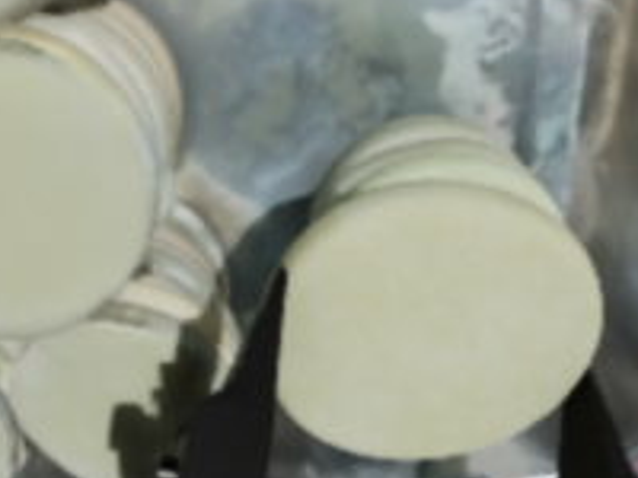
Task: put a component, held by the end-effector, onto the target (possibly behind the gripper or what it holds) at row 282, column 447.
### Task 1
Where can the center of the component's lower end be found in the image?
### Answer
(433, 326)

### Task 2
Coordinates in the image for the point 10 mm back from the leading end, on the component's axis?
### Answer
(443, 355)

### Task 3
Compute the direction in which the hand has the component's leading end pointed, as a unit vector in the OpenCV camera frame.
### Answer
[-0.20, -0.54, 0.82]

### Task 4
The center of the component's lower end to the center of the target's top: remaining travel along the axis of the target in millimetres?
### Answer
35.2 mm

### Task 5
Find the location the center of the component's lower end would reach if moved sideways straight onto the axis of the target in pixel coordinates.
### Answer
(479, 363)

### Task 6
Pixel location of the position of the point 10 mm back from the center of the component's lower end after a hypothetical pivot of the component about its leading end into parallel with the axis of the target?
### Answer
(443, 355)

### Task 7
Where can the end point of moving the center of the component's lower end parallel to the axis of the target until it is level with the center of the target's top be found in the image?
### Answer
(406, 247)

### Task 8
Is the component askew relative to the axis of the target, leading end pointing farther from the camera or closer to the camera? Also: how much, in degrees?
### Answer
0 degrees

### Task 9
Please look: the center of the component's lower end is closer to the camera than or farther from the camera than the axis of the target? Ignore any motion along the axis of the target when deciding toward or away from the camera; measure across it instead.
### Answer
closer

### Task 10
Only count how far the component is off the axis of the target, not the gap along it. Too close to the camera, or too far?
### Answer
Too close.
